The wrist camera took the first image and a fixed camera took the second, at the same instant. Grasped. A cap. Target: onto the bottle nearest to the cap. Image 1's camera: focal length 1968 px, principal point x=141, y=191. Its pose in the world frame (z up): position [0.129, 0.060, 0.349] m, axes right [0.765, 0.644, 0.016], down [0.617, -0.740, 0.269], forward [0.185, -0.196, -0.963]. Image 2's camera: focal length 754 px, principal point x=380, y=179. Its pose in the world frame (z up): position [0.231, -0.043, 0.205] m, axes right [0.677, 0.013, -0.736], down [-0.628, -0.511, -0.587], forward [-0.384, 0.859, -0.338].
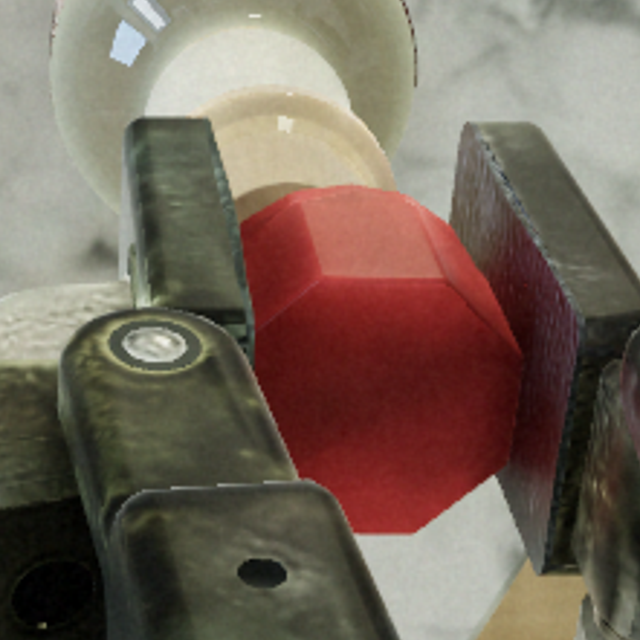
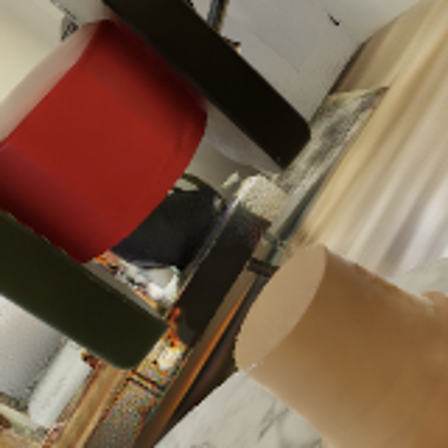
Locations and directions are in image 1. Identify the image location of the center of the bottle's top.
x=286, y=273
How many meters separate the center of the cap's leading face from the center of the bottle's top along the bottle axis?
0.022 m
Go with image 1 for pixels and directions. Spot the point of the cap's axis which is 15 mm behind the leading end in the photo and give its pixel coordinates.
x=369, y=414
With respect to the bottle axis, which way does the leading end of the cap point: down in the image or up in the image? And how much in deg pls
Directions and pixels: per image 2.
Down, 4°
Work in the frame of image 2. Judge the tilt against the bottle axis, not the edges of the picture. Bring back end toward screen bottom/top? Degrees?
Toward screen bottom, 4°
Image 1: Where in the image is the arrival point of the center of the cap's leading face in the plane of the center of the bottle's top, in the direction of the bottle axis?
x=310, y=236
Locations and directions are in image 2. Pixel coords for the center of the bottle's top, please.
x=279, y=303
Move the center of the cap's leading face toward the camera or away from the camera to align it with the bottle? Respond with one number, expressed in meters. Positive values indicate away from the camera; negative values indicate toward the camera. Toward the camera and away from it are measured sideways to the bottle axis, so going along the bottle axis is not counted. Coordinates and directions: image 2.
-0.004
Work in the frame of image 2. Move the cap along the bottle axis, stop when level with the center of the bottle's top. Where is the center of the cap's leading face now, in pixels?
x=280, y=284
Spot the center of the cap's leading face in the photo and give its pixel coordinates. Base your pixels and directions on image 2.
x=133, y=183
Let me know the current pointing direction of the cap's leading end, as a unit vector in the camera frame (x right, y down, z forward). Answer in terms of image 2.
[0.61, 0.62, 0.49]
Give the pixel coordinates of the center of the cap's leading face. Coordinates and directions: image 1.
x=336, y=313
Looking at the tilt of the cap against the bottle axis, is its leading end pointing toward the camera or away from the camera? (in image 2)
Away
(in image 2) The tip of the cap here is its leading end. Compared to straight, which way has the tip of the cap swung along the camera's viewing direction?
Away from the camera
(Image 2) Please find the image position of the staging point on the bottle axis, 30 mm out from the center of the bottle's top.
x=61, y=155
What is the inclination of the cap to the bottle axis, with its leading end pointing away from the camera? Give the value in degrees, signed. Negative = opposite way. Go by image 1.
-12
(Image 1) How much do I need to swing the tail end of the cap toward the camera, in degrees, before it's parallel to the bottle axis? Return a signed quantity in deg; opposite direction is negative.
12
